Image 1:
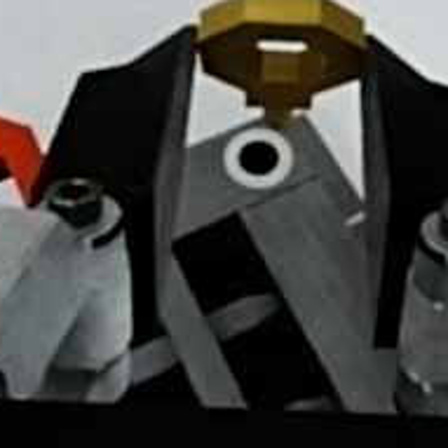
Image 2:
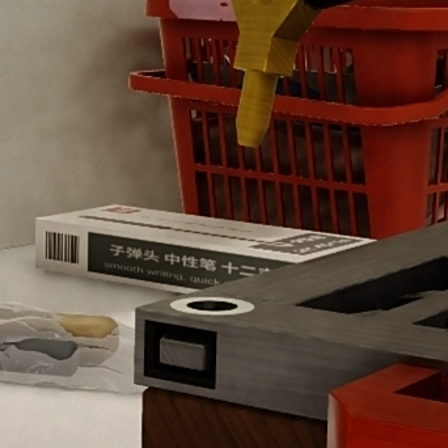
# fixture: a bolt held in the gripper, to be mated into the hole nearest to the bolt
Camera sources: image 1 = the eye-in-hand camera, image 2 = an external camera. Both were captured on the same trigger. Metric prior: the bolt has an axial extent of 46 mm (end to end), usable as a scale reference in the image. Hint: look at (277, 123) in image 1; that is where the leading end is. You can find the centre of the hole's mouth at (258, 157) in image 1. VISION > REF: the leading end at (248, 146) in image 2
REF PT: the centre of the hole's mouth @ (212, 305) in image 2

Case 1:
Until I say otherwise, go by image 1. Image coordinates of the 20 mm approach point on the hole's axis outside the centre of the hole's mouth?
(259, 108)
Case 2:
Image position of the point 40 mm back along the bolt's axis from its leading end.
(282, 24)
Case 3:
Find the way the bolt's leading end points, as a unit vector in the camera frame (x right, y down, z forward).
[-0.04, 0.41, 0.91]
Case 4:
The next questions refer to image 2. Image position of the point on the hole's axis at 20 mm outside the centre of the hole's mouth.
(214, 195)
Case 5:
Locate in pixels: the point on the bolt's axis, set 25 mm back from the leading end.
(273, 10)
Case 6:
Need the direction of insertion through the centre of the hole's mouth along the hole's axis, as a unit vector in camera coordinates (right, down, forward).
[-0.02, 0.99, 0.12]
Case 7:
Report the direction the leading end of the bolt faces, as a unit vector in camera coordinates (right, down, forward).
[-0.19, 0.98, 0.04]
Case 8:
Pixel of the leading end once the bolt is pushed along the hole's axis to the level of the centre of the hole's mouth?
(244, 298)
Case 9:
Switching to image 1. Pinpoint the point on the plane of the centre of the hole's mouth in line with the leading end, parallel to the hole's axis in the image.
(274, 192)
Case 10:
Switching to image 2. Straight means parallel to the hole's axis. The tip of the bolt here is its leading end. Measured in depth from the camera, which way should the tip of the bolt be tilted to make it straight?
Away from the camera
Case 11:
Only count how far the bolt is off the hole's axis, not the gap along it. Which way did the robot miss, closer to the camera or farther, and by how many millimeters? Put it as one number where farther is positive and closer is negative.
+7.5 mm
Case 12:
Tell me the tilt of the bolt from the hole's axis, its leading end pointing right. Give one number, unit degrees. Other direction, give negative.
-9
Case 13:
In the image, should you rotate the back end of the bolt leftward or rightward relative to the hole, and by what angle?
Leftward, 9°
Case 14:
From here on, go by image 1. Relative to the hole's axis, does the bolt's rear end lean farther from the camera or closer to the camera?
closer
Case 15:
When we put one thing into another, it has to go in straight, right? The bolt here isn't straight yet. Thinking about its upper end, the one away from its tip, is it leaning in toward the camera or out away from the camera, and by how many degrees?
In toward the camera, 11 degrees.
